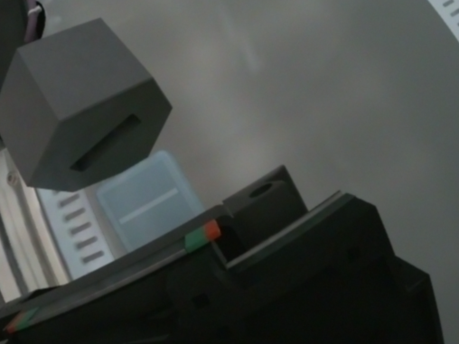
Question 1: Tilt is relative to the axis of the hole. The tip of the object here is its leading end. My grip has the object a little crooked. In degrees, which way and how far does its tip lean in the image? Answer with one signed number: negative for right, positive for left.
-7.6°
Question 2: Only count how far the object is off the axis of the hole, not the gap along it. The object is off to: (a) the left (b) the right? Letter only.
b
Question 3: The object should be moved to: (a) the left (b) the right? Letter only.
a
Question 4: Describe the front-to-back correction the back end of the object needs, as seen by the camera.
Leaning toward the camera
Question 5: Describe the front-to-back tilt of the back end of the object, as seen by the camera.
Leaning away from the camera
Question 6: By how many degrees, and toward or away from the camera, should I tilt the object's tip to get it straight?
8.1 degrees, away from the camera.
